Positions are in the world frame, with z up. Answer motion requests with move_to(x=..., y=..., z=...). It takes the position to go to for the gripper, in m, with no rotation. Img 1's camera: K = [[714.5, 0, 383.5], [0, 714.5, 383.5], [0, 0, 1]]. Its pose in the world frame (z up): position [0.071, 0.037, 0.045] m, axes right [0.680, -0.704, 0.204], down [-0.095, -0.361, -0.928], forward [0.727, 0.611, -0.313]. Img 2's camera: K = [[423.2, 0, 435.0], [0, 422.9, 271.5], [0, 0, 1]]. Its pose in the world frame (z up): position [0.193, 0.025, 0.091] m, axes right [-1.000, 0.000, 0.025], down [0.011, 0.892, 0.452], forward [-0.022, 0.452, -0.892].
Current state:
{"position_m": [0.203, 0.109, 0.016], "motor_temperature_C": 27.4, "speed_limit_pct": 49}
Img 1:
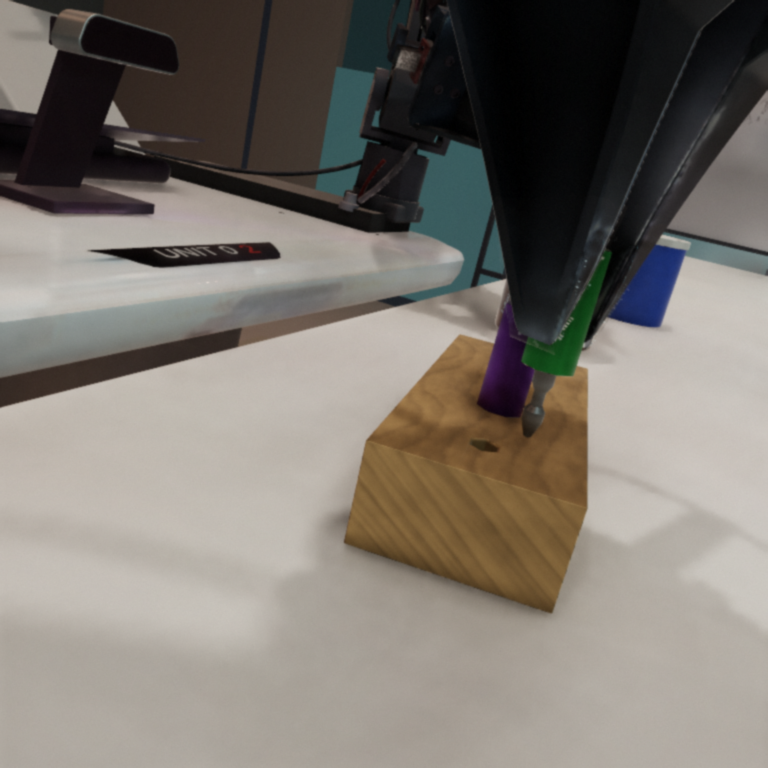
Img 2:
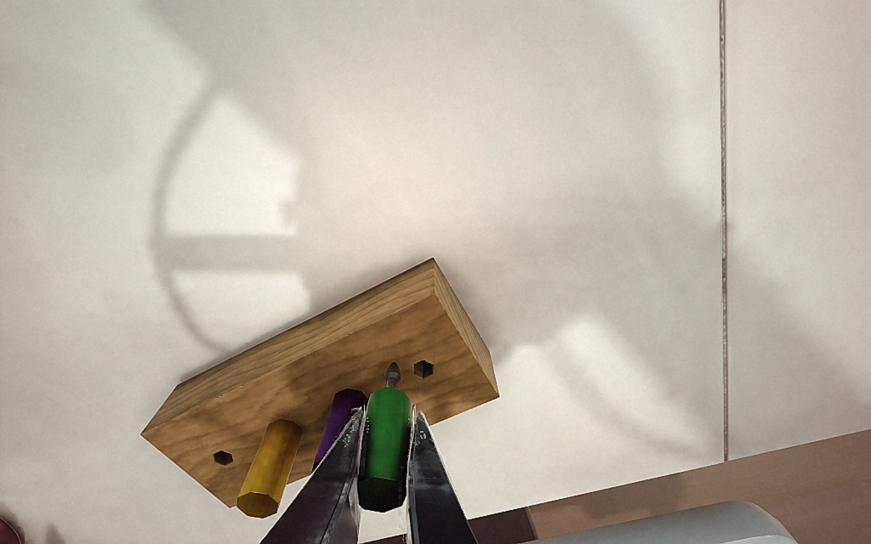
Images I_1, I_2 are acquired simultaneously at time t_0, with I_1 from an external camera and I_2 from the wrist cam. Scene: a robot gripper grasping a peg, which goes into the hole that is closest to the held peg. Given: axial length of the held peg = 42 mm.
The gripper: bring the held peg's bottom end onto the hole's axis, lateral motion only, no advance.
move_to(x=0.195, y=0.113, z=0.016)

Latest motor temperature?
27.4 C
